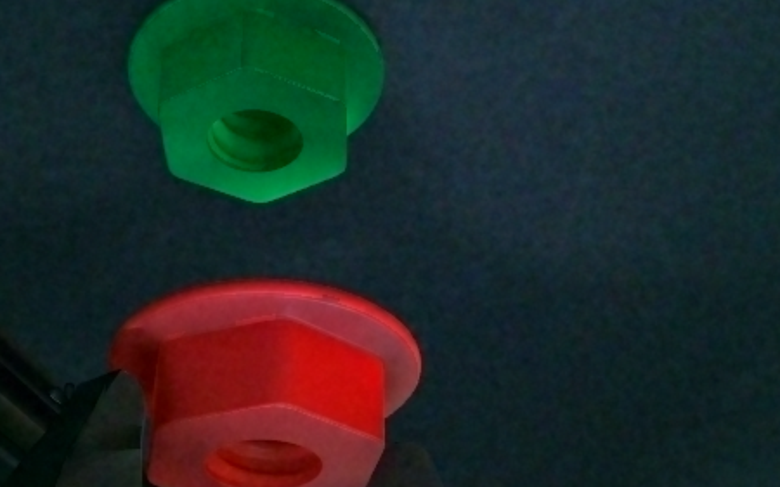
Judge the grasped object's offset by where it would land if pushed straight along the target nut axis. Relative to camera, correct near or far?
Far
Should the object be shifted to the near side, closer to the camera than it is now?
No
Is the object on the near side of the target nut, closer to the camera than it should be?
Yes
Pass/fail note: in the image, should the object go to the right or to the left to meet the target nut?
To the left
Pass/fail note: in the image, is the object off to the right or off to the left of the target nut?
Off to the right
